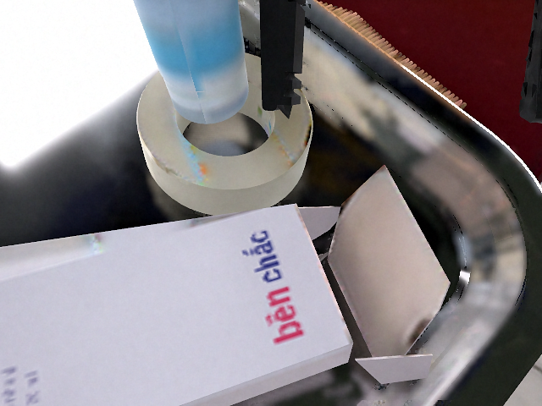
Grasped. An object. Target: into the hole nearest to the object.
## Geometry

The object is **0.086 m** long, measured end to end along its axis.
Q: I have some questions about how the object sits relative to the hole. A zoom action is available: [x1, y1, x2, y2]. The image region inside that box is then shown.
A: [60, 0, 330, 270]
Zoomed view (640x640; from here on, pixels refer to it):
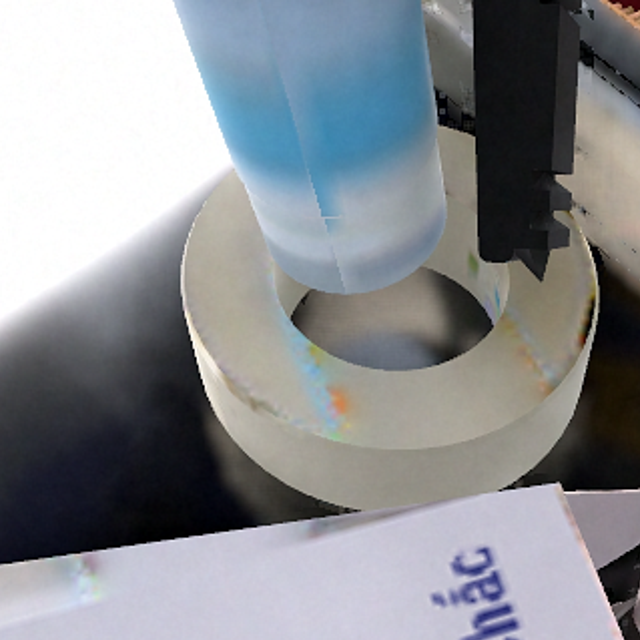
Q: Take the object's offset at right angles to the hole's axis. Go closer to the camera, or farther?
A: Closer.
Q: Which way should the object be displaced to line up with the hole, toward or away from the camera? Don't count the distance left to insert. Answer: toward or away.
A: toward
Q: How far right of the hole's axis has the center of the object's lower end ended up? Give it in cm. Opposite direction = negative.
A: -0.4
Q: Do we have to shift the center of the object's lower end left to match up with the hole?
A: no
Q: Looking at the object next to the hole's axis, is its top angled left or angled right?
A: left
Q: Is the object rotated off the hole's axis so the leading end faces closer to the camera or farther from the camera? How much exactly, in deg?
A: 2° farther
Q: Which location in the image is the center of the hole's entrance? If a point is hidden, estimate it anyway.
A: (392,272)
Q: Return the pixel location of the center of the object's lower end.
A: (355,217)
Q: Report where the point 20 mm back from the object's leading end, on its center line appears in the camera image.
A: (325,100)
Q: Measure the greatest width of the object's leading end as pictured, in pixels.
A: 184
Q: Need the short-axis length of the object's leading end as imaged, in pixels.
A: 147
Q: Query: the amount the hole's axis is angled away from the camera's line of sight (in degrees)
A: 36
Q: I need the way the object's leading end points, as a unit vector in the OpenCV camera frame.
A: [0.05, 0.41, 0.91]
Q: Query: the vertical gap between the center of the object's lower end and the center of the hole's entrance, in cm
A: 0.3
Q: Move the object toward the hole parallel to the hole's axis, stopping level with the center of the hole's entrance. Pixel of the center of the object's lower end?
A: (356,232)
